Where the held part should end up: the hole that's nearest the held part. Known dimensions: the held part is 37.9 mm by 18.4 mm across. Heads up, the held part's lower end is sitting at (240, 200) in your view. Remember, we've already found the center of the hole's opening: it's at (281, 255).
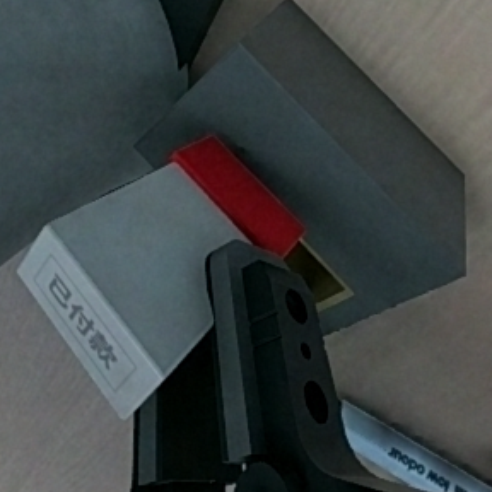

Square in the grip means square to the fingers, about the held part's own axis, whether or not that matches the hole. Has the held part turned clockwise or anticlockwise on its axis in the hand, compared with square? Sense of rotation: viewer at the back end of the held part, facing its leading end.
Anticlockwise
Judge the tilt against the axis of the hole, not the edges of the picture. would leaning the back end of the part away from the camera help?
yes
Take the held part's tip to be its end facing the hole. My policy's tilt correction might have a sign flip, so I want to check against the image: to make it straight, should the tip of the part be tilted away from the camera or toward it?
The tip should be tilted toward the camera.
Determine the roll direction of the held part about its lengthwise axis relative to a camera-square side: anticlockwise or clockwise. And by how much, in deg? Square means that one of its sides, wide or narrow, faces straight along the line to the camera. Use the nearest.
Anticlockwise, 11°
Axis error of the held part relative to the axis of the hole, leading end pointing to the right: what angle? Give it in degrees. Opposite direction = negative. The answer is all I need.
10
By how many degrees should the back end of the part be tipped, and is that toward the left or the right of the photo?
10°, toward the right.
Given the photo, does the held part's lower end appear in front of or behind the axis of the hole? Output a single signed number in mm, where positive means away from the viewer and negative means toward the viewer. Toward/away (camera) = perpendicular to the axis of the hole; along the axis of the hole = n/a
-21.0
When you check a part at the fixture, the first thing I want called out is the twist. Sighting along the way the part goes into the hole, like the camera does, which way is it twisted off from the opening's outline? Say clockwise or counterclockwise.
counterclockwise
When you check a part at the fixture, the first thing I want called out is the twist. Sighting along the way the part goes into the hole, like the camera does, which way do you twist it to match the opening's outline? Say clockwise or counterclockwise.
clockwise
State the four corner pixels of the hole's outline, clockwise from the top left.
(221, 223), (258, 197), (346, 289), (303, 310)
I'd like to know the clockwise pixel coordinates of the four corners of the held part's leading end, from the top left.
(212, 133), (308, 229), (270, 269), (181, 174)
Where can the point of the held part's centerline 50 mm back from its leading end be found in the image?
(136, 279)
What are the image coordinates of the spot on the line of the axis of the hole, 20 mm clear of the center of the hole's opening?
(260, 302)
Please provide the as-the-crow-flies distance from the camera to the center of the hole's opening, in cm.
18.0 cm
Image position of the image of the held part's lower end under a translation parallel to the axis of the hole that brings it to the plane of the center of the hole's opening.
(252, 180)
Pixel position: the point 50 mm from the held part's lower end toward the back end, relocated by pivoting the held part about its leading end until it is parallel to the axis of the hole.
(154, 340)
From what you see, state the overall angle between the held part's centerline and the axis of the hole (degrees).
16°
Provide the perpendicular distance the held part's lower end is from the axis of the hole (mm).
27.9 mm
